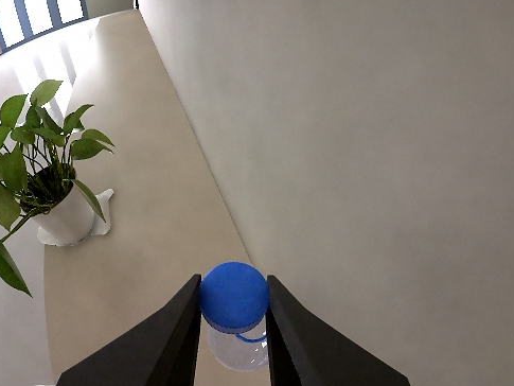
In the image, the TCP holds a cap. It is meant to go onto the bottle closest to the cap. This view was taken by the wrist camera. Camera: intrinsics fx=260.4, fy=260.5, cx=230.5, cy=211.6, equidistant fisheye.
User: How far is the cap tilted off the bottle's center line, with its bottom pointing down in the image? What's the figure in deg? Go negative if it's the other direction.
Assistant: 0
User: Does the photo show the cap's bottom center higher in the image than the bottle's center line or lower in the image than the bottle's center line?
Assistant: lower
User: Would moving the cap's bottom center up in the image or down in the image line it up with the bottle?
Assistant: up
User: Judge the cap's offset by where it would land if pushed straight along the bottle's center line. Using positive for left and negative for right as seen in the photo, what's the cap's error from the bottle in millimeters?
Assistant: +14.9 mm
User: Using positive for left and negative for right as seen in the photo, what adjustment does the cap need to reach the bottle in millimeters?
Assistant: -14.9 mm
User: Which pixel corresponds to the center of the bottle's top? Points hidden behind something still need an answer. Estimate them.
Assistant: (254, 317)
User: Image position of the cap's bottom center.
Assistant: (233, 301)
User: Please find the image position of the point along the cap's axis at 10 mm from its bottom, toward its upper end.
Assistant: (234, 295)
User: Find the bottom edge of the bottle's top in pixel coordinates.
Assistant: (255, 337)
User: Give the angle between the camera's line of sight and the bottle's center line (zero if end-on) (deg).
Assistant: 14
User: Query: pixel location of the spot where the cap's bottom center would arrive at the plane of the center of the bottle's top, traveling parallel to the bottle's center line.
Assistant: (230, 323)
